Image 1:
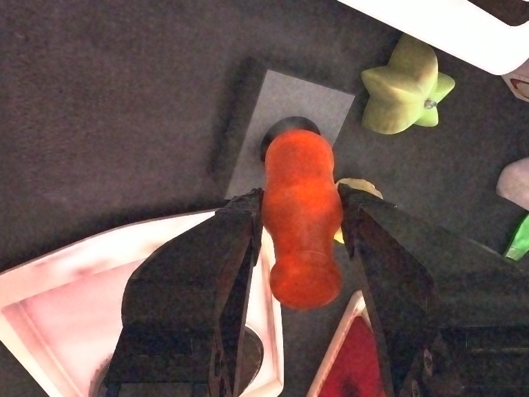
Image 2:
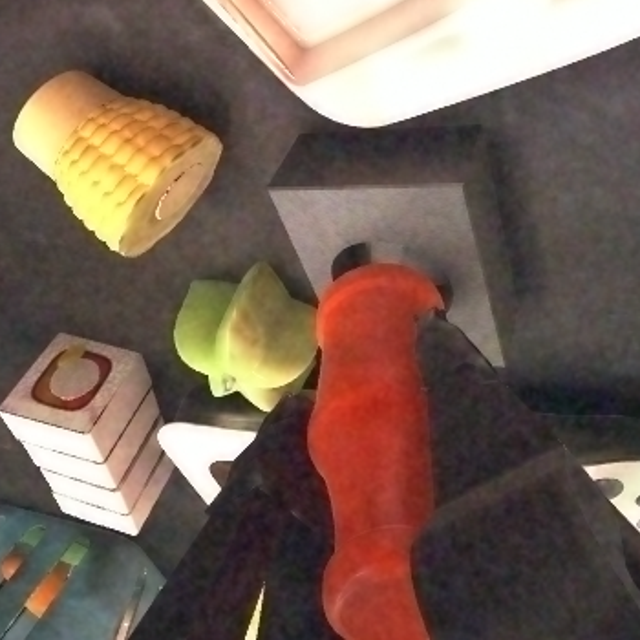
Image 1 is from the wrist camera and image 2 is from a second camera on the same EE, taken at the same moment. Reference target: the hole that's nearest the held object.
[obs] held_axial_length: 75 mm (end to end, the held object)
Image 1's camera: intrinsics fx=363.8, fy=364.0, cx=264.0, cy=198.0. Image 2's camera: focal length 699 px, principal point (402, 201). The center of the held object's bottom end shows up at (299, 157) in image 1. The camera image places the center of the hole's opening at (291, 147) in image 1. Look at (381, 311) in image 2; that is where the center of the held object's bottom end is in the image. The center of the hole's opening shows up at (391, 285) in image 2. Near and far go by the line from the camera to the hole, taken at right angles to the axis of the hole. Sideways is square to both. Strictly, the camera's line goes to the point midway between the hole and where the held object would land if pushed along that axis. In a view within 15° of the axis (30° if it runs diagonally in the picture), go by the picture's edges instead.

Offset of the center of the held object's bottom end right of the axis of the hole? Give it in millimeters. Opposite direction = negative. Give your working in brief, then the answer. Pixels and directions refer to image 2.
Leading end at (381, 311), hole at (391, 285)
Gap along the axis ≈ 9.1 mm
Pushed straight in, it lands at (391, 283)
Its miss has a component of 0.9 px left
Scale that way ≈ 4.01 px/mm
Offset = 0.9 / 4.01 = 0.2 mm
Answer: -0.2

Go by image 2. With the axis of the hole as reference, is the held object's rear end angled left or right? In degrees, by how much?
13° right

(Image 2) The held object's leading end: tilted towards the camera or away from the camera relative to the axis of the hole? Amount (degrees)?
20° away
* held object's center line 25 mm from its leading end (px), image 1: (301, 189)
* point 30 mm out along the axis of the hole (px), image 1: (321, 177)
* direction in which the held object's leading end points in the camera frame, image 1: [0.04, -0.61, 0.79]
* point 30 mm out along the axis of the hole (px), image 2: (355, 386)
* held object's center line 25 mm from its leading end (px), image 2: (383, 382)
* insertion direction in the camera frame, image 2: [0.25, -0.65, 0.71]
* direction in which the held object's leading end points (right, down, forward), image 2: [-0.05, -0.45, 0.89]
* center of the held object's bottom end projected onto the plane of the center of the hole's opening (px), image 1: (290, 148)
